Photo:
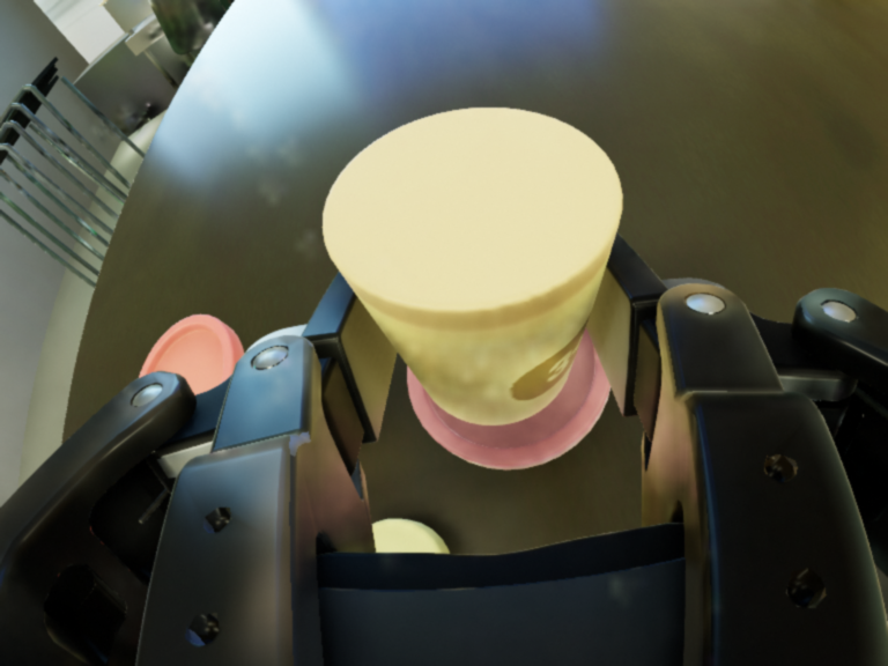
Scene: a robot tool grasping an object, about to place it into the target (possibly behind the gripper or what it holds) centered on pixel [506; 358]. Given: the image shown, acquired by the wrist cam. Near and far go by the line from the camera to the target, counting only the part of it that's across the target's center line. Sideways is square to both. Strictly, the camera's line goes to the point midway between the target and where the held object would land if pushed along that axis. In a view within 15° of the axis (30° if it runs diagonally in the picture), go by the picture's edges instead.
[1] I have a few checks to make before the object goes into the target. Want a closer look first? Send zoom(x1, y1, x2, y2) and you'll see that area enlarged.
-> zoom(280, 60, 730, 510)
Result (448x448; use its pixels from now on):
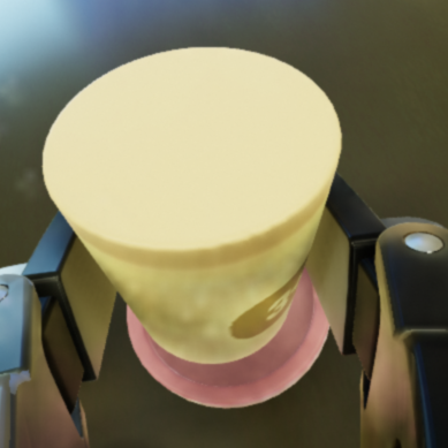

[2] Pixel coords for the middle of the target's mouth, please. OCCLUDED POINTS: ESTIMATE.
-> [225, 297]

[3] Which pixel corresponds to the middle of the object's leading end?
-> [213, 291]

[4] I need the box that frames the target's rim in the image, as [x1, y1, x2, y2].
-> [141, 220, 315, 387]

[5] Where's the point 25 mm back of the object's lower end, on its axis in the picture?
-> [204, 230]

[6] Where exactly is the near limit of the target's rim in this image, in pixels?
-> [263, 377]

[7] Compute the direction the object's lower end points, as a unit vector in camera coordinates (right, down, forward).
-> [0.17, 0.52, 0.84]

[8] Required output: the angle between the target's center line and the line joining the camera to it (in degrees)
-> 24

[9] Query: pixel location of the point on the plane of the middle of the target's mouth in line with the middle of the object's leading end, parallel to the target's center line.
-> [218, 300]

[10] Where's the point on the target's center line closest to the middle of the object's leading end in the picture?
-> [221, 288]

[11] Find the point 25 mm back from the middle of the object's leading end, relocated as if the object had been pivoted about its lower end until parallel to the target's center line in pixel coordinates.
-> [188, 242]

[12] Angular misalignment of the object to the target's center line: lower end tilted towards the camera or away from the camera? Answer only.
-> Towards

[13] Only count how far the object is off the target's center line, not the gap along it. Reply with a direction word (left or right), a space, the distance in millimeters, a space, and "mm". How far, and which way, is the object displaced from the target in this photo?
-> left 2.0 mm

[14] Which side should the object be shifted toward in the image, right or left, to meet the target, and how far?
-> Right, 2.0 mm

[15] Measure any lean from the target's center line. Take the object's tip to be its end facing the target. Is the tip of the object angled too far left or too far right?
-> Too far left

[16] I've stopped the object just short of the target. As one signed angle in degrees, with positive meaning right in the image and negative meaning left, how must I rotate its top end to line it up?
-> -9°
